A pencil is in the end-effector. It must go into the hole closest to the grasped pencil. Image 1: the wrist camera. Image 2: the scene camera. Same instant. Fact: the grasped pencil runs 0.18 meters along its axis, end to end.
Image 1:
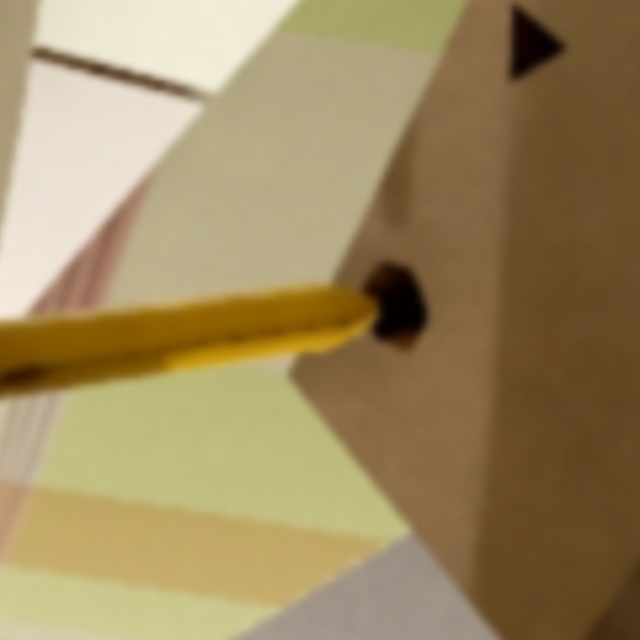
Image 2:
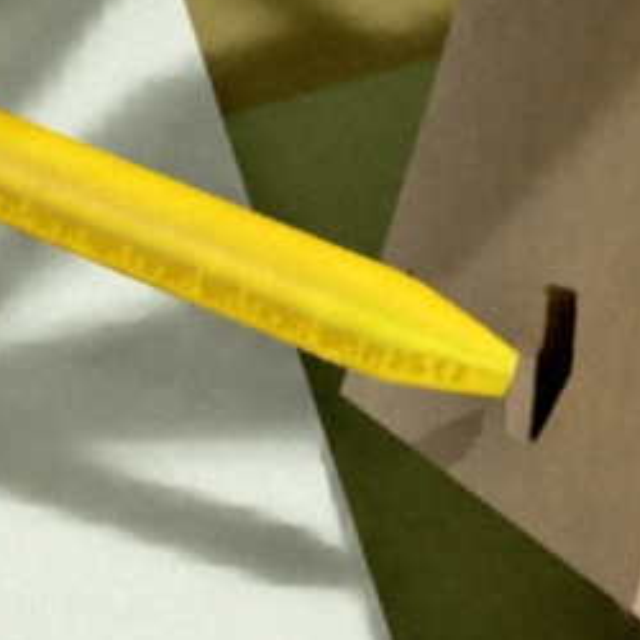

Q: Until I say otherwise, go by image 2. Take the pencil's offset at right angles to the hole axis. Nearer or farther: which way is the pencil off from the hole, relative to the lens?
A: Nearer
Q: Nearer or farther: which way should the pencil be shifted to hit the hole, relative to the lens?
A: Farther
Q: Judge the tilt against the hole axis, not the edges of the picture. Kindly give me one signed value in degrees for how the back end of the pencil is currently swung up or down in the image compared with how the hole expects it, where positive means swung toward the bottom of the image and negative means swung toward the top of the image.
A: -4°
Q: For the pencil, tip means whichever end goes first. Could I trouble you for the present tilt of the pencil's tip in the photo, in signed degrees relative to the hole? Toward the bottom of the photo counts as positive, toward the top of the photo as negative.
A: +4°
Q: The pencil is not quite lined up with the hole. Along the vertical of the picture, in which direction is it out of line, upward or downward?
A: Downward
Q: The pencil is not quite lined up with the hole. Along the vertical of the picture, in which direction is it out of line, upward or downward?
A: Downward
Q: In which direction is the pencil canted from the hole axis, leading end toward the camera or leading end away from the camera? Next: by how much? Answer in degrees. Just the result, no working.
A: toward, 8°
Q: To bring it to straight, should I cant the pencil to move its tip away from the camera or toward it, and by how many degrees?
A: Tip away from the camera, 8°
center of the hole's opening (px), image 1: (394, 305)
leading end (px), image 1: (370, 308)
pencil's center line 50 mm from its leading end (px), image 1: (50, 352)
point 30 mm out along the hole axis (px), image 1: (193, 343)
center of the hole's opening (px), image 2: (540, 361)
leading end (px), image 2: (513, 376)
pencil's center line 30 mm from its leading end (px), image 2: (84, 200)
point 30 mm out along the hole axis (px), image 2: (103, 218)
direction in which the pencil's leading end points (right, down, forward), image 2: [0.92, 0.36, -0.14]
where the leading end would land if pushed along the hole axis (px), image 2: (541, 386)
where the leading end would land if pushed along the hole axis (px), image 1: (382, 306)
